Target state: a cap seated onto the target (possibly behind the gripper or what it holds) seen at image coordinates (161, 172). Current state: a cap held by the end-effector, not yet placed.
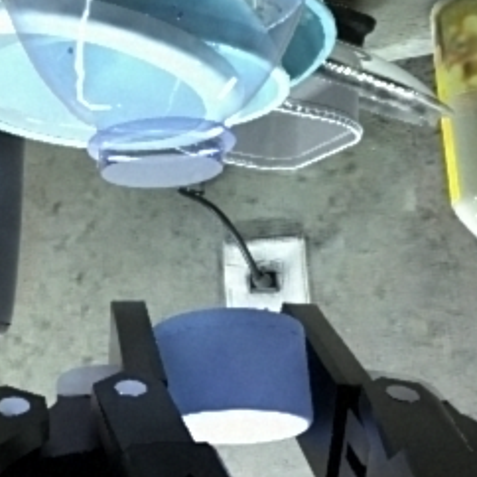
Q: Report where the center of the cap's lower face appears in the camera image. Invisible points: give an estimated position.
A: (224, 334)
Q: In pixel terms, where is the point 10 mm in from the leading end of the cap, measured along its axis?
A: (228, 383)
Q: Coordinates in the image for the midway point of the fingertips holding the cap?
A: (208, 343)
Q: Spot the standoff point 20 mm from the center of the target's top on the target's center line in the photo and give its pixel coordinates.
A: (165, 267)
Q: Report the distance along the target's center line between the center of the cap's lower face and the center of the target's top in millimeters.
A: 33 mm
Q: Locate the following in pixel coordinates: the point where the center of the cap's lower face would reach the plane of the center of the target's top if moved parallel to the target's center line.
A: (214, 171)
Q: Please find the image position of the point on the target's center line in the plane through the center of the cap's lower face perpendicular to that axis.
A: (168, 335)
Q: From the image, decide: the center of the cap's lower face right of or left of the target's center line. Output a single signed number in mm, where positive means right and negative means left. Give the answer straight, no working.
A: +11
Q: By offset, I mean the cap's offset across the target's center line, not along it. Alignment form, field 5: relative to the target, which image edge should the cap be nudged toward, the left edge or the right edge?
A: Left edge
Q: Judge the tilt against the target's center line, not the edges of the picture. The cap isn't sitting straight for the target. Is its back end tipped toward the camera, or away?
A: Toward
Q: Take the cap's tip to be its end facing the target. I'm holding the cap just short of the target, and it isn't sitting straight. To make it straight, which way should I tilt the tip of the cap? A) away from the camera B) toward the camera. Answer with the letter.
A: B
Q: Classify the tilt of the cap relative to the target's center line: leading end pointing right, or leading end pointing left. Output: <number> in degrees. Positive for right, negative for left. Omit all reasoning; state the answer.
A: -1
